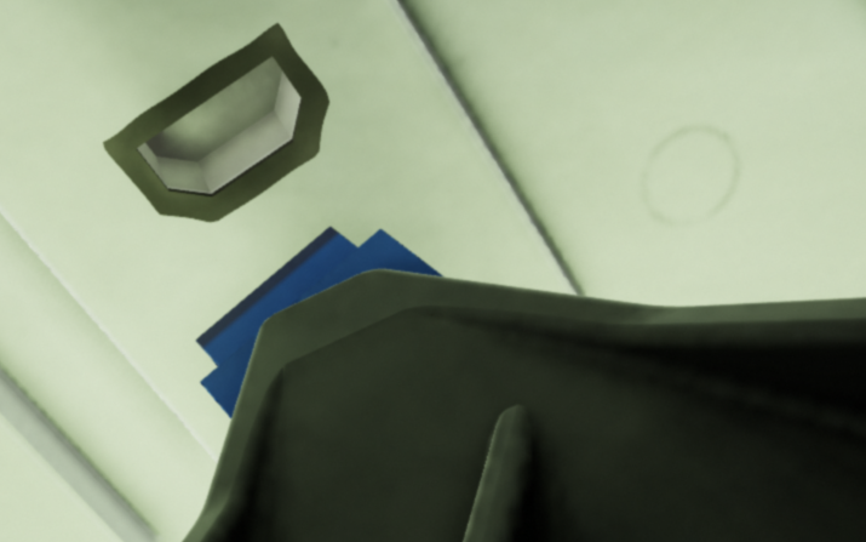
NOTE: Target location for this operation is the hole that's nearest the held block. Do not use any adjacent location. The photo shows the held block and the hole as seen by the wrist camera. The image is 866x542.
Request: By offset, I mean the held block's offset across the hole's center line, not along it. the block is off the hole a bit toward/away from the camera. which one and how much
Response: away, 6.2 mm

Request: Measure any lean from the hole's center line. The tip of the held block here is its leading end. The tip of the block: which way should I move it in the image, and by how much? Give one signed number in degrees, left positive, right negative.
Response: -11°

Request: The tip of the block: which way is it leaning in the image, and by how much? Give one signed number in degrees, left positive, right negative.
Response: 11°

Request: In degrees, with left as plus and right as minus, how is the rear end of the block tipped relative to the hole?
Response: -11°
